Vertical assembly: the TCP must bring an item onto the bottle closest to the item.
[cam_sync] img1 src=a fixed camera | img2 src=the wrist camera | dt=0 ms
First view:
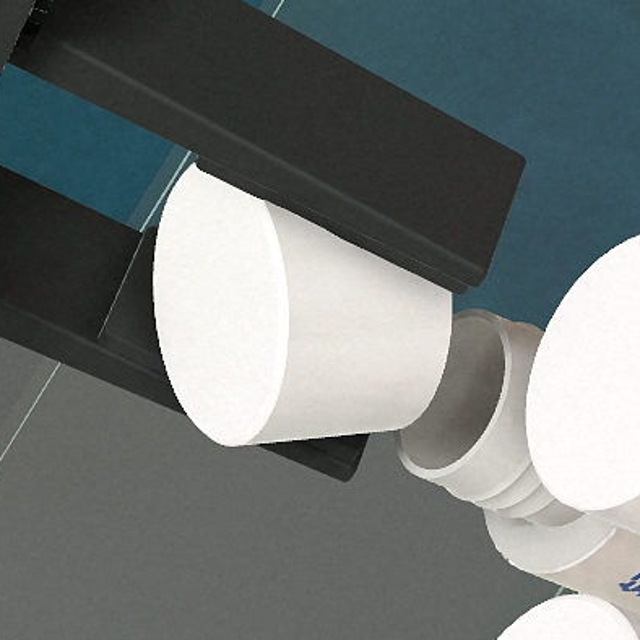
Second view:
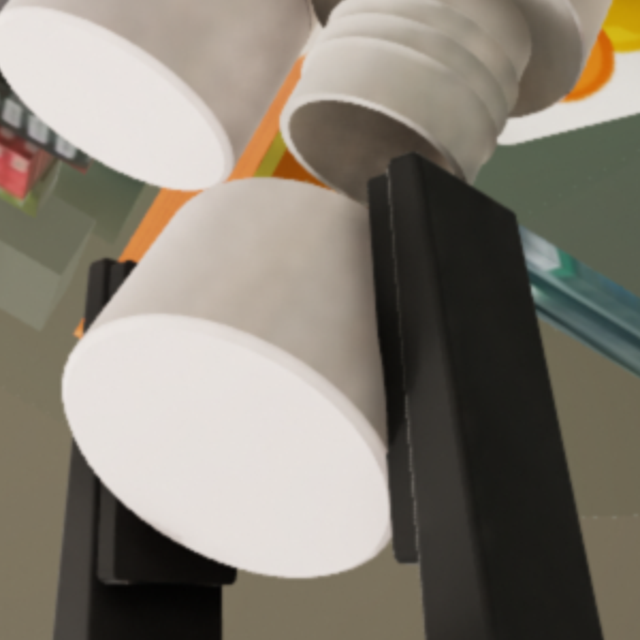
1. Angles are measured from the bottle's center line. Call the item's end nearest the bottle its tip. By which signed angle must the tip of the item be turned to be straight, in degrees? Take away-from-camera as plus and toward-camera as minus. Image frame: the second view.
-24.4°

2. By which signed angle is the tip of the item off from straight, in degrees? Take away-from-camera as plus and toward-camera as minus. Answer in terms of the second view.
+24.4°

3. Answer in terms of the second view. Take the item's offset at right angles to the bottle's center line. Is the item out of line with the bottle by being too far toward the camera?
No
